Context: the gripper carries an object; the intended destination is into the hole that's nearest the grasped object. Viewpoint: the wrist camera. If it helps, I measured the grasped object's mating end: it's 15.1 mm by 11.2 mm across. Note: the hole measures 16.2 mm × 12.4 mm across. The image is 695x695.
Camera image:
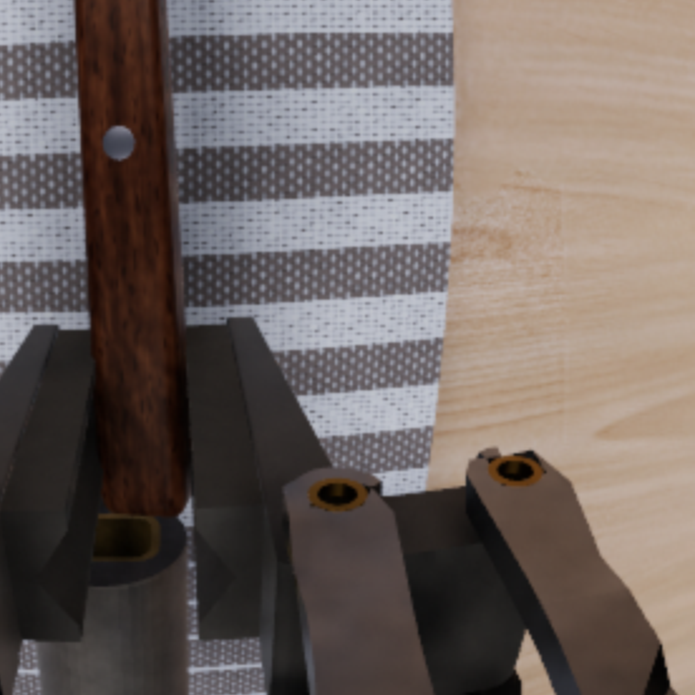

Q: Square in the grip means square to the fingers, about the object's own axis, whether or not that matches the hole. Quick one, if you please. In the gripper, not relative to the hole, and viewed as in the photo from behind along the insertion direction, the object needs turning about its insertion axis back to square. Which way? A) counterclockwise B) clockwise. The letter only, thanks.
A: A
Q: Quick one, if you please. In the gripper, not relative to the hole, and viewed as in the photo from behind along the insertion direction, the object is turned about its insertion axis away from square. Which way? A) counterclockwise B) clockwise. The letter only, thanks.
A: B
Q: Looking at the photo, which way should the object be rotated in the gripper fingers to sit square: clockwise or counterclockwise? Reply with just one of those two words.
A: counterclockwise
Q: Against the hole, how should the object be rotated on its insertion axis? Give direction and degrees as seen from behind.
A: Anticlockwise 14°
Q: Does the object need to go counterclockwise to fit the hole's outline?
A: Yes
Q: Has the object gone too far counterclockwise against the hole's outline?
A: No
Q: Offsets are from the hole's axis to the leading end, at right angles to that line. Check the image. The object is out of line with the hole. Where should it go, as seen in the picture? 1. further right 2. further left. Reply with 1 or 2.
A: 2
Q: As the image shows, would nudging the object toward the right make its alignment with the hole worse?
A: Yes
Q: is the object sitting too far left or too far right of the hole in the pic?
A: too far right
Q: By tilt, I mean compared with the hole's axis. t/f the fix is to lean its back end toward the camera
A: true
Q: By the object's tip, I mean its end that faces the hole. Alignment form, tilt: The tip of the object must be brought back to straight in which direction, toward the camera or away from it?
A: The tip must be brought back 8° away from the camera.
